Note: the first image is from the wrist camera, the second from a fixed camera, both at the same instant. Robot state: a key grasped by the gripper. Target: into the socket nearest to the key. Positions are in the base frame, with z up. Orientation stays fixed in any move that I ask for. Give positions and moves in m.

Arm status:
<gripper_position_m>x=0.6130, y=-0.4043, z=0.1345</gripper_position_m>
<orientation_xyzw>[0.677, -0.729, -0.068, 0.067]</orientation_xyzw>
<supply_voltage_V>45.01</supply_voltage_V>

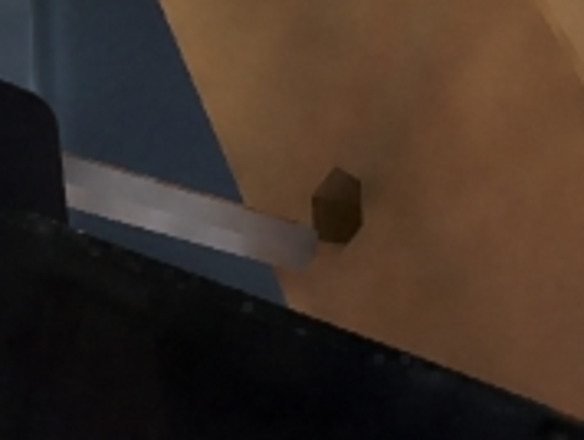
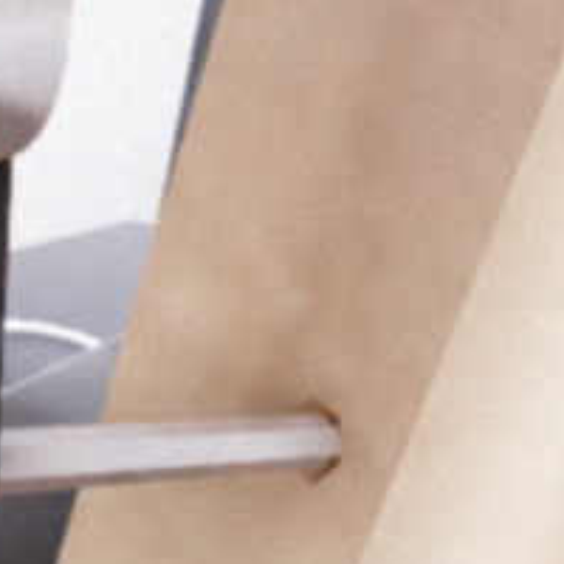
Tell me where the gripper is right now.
x=0.6130, y=-0.4043, z=0.1345
